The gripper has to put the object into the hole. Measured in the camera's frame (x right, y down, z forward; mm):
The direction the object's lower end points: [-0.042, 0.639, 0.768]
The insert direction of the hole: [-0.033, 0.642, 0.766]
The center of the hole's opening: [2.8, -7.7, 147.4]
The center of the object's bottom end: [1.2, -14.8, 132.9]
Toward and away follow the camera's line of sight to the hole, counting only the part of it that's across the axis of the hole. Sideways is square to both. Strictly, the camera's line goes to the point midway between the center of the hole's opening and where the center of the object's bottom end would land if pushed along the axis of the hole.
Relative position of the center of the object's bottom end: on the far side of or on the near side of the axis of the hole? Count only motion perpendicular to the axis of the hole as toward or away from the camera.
Near side
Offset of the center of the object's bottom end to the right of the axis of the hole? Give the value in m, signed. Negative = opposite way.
-0.0020
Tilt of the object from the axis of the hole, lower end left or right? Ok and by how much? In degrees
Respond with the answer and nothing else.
1 degree left
